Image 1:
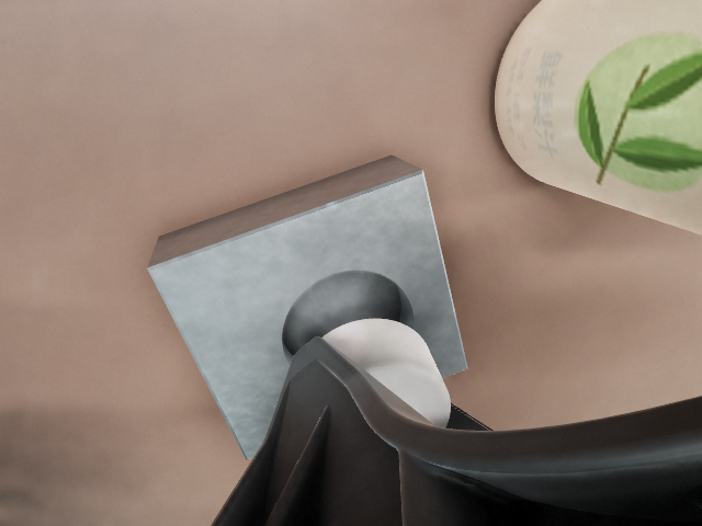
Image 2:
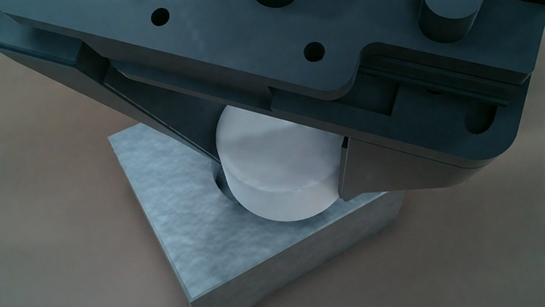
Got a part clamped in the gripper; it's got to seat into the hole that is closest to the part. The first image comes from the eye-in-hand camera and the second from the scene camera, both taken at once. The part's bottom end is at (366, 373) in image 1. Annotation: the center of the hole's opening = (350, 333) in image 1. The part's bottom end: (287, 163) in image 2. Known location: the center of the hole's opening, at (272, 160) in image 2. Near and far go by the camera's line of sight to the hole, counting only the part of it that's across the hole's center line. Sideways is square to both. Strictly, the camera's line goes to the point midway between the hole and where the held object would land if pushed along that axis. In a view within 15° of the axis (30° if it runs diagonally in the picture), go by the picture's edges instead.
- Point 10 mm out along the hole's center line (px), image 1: (358, 350)
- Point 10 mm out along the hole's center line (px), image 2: (271, 141)
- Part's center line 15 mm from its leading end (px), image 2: (284, 138)
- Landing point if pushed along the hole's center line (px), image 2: (287, 179)
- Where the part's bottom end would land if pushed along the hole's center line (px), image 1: (359, 357)

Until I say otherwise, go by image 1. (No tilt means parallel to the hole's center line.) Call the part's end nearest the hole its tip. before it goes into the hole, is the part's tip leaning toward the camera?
yes

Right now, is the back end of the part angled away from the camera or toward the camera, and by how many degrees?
Away from the camera, 4 degrees

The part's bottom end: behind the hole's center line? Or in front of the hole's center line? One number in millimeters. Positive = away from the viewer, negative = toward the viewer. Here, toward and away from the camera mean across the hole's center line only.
9

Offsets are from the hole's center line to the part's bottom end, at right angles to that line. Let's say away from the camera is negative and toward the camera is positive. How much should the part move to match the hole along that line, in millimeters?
+9 mm

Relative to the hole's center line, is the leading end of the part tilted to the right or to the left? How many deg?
Right, 7 deg

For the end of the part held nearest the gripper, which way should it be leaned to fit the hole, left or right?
right

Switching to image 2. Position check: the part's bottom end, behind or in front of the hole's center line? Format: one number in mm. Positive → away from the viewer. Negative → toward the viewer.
-8

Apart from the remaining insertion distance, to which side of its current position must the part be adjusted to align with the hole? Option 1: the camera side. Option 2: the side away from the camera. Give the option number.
2
